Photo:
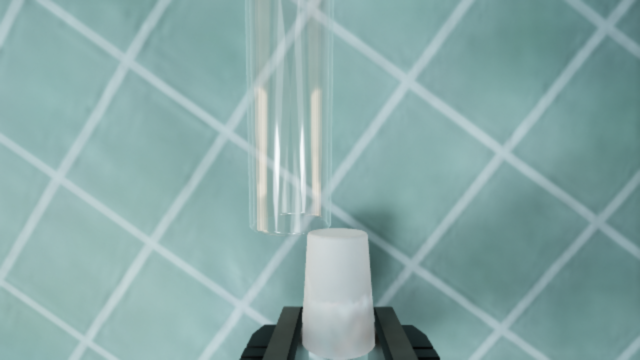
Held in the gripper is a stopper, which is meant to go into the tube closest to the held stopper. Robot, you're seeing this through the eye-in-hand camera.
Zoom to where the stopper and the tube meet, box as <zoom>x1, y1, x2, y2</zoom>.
<zoom>190, 80, 470, 360</zoom>
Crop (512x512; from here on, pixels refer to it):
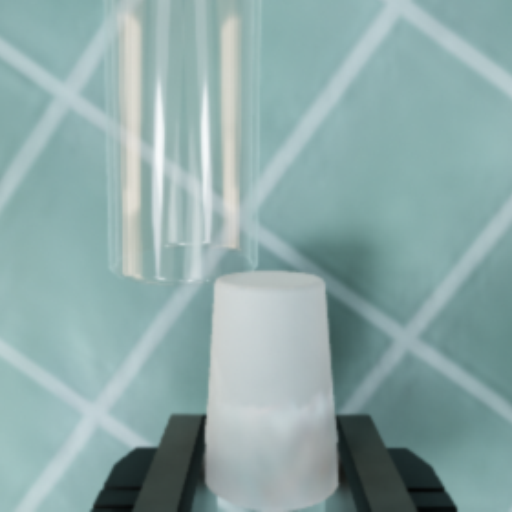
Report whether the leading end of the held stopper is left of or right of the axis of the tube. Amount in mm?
11.9 mm right
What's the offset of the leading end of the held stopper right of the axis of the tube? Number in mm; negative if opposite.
11.9
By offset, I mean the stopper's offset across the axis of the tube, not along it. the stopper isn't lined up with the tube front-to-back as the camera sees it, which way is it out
back, away from the camera
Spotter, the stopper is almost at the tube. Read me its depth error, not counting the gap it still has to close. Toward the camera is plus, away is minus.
-4.7 mm
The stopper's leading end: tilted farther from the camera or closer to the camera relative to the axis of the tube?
Farther
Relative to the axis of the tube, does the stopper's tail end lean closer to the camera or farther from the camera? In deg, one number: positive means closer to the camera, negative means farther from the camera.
8
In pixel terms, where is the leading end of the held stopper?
(269, 277)
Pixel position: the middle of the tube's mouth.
(184, 264)
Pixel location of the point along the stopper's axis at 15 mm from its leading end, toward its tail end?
(270, 382)
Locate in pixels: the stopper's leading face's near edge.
(274, 287)
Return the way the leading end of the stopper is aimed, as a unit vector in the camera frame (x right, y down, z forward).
[-0.01, -1.00, 0.02]
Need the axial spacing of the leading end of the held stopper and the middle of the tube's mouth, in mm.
3.3
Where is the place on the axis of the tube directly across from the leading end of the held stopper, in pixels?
(184, 287)
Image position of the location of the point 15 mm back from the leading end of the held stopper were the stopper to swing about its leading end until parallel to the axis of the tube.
(268, 376)
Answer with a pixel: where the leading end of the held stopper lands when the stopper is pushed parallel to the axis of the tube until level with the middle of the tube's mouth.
(269, 255)
